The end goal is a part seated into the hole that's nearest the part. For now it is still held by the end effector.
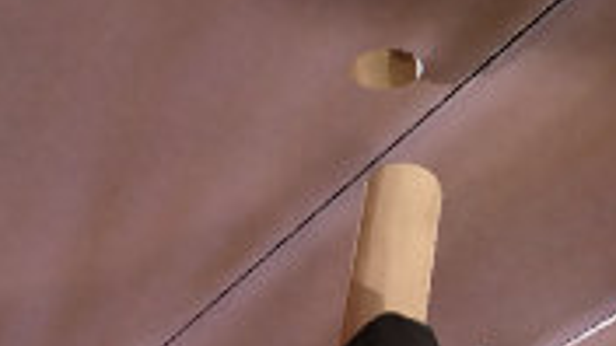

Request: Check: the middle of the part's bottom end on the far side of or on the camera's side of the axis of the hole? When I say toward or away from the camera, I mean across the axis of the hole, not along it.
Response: far side
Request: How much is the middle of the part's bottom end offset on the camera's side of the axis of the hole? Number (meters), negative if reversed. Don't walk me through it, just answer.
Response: -0.004
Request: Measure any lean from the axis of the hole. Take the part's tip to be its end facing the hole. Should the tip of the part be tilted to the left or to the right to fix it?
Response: The tip should be tilted to the left.
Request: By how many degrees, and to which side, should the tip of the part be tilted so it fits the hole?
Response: 11.2° to the left
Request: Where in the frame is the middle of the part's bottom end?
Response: (405, 179)
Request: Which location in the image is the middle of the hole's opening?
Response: (386, 69)
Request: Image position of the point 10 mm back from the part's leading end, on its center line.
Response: (385, 303)
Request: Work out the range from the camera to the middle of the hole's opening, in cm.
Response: 9.7 cm
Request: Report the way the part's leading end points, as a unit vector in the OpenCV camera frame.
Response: [0.10, -0.77, 0.63]
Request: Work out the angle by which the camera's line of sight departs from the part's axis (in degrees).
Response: 59.0 degrees
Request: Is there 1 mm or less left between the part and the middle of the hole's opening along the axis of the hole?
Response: no
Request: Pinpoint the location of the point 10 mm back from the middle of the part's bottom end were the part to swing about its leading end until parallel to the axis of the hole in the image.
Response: (413, 306)
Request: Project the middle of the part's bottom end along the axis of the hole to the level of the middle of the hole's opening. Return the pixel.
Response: (399, 95)
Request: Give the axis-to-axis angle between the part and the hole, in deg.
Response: 11.4 degrees
